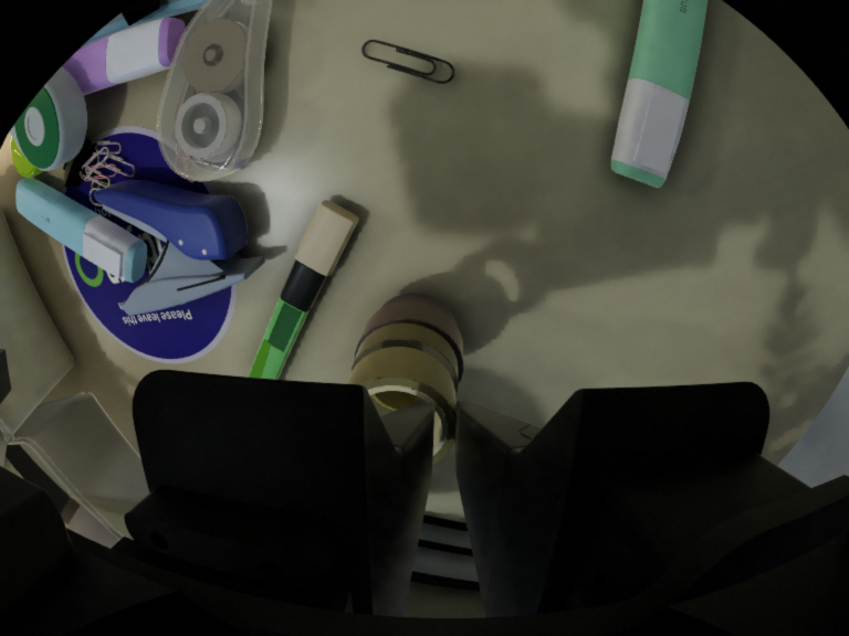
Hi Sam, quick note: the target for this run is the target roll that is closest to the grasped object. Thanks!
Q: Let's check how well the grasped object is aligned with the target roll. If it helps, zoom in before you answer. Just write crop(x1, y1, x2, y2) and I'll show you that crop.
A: crop(310, 220, 540, 450)
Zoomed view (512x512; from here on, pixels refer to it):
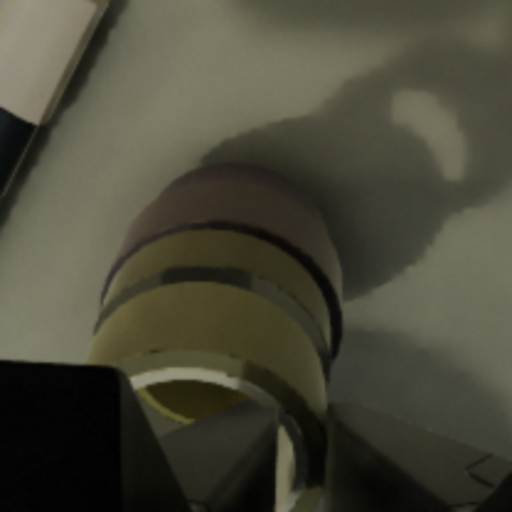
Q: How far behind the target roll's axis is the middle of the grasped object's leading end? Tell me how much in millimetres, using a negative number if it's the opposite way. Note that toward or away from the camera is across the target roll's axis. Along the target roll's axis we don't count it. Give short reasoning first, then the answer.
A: Leading end at (203,387), target roll at (208,367)
Gap along the axis ≈ 14.5 mm
Pushed straight on, it lands at (214,327)
Its miss has a component of 41.2 px toward the viewer
Scale that way ≈ 5.13 px/mm
Offset = 41.2 / 5.13 = 8.0 mm
=> -8.0
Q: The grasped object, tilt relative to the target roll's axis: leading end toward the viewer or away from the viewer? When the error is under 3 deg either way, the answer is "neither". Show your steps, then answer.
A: If it were straight, the grasped object would be seen about 40° from end-on
It's seen about 33° from end-on
Its back end leans 40 - 33 = 7° toward the viewer, so its leading end points away from the viewer
=> away
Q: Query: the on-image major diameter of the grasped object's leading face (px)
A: 240
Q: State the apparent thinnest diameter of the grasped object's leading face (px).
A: 198
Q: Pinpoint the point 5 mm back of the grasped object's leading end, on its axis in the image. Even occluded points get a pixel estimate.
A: (200,407)
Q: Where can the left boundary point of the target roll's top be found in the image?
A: (89,345)
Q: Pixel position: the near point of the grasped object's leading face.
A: (222,281)
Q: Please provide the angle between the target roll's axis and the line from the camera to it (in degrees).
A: 39
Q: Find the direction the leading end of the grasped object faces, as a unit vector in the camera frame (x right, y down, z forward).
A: [0.03, -0.37, 0.93]
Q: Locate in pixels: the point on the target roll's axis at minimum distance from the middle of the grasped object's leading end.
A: (197,429)
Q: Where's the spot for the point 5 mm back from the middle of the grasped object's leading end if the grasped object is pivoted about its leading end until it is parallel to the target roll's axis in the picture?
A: (199,411)
